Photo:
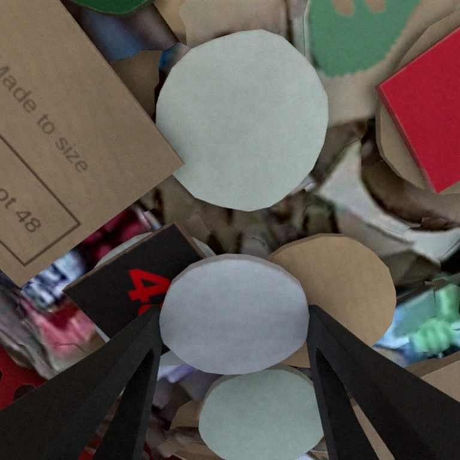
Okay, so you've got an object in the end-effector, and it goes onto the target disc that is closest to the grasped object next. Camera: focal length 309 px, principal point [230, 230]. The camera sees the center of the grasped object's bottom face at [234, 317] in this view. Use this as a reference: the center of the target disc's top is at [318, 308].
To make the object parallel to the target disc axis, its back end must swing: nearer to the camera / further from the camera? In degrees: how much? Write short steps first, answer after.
If it were straight, the object would be seen about 35° from end-on
It's seen about 42° from end-on
Its back end leans 42 - 35 = 7° further from the camera, so its leading end points nearer to the camera
Final answer: Nearer, 7°
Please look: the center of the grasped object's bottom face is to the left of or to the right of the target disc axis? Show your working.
Leading end at [234, 317], target disc at [318, 308]
Gap along the axis ≈ 3.4 mm
Pushed straight on, it lands at [234, 312]
Its miss has a component of 82.1 px to the left
Scale that way ≈ 2.64 px/mm
Offset = 82.1 / 2.64 = 31.1 mm
Final answer: Left
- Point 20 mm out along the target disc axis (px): [335, 344]
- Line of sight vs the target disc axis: 36°
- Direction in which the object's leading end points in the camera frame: [-0.02, -0.43, 0.90]
